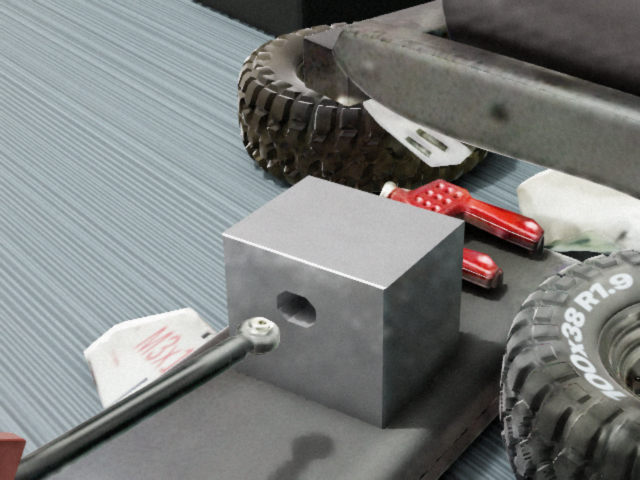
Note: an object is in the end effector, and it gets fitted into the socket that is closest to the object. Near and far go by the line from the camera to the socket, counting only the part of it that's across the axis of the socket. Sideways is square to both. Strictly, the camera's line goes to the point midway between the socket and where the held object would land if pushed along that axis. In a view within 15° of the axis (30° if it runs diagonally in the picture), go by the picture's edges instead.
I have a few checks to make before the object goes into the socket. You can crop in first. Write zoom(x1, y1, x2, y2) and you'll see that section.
zoom(140, 210, 360, 430)
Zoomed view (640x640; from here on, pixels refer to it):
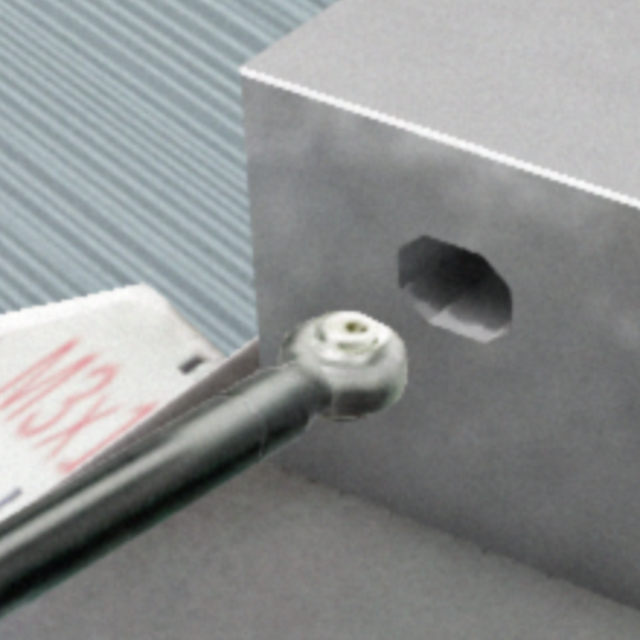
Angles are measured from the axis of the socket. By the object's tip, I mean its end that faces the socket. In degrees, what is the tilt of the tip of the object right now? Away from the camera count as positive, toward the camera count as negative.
+6°
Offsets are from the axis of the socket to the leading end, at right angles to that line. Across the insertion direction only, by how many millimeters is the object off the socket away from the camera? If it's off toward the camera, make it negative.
-6.9 mm
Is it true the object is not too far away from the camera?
Yes
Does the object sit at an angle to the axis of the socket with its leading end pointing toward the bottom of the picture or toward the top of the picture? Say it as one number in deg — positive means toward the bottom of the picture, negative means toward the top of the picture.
5
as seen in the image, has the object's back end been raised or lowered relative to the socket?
it's been raised.
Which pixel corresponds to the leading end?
(380, 343)
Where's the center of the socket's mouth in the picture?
(454, 288)
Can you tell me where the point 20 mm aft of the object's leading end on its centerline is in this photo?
(217, 441)
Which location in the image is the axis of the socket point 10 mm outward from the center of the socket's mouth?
(381, 347)
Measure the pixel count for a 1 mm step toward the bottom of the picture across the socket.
12.3
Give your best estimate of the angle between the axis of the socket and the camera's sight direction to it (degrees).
48
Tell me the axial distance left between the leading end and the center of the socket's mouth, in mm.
15.8
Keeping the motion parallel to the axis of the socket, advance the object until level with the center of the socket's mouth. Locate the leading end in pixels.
(497, 249)
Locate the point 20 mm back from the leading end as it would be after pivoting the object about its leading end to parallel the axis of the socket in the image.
(217, 473)
